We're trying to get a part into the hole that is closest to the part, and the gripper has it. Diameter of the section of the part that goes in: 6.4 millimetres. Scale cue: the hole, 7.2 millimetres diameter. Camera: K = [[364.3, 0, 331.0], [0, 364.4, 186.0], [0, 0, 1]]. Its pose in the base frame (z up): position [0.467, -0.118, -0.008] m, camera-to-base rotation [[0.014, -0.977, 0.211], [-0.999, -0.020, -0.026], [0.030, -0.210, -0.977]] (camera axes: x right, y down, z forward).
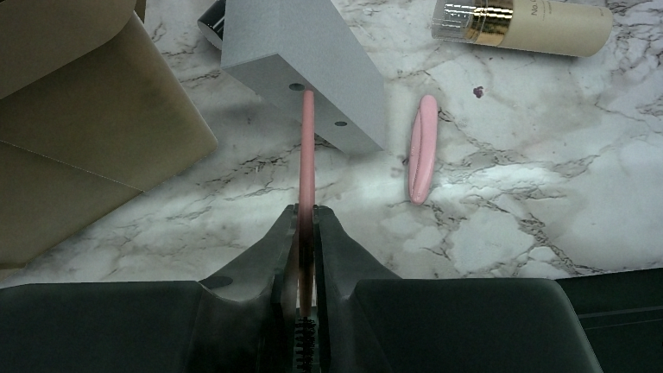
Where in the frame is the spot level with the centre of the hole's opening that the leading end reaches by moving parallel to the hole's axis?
[308, 89]
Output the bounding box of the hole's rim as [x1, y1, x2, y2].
[288, 83, 305, 91]
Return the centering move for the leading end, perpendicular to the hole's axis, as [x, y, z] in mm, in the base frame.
[0.0, 5.0, 2.1]
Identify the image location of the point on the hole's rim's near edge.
[297, 83]
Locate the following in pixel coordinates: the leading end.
[308, 91]
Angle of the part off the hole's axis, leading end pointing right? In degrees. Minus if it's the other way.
-1
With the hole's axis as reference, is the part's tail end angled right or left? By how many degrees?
1° right
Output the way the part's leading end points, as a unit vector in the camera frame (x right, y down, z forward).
[0.00, -0.97, 0.22]
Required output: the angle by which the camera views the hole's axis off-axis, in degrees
63
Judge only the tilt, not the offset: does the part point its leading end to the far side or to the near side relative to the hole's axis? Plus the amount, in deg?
1° to the far side
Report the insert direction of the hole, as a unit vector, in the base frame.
[1.00, 0.00, 0.00]
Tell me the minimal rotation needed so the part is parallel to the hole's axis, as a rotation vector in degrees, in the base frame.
[0, -1, -1]
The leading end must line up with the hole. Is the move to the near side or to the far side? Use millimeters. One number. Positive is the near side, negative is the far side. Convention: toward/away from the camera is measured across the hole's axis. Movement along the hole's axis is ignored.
1.8
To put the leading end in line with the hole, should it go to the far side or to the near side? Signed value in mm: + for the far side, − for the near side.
-1.8
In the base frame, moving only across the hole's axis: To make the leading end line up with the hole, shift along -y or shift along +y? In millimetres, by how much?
5.0 mm +y
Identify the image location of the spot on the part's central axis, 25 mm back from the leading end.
[307, 144]
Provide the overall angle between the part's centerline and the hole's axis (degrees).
1
